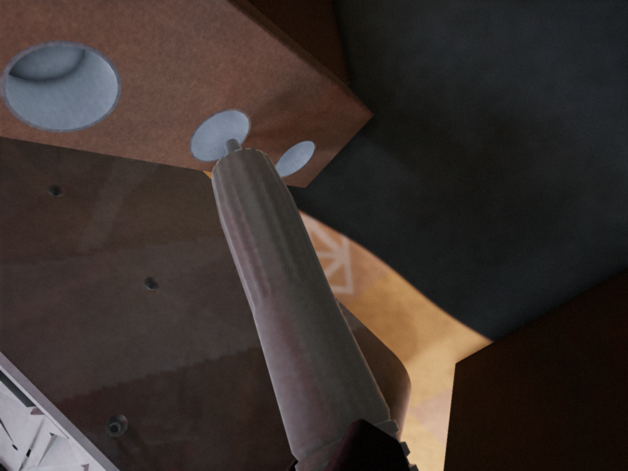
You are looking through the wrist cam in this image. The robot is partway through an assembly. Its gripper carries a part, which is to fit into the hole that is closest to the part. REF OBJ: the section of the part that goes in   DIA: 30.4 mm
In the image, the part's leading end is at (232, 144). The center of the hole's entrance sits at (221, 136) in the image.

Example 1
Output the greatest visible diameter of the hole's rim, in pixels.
64 px

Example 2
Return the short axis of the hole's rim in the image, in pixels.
40 px

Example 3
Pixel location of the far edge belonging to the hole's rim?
(232, 151)

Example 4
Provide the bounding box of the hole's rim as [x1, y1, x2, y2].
[191, 110, 248, 160]

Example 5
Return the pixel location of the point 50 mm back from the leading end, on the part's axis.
(260, 218)

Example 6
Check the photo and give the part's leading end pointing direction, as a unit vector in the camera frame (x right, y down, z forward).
[-0.36, -0.77, 0.53]

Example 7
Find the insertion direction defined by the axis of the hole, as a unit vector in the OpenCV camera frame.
[-0.59, -0.76, 0.28]

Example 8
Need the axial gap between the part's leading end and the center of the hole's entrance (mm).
5.2 mm

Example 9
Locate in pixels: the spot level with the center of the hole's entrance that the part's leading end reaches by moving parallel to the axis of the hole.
(226, 137)

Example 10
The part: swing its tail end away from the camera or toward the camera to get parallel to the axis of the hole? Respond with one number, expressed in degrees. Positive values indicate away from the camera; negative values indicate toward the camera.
16

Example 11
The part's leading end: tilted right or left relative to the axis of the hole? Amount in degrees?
right, 11°

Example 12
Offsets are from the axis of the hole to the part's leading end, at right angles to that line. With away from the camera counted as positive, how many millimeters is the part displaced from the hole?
3.0 mm

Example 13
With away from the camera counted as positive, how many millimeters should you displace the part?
-3.0 mm
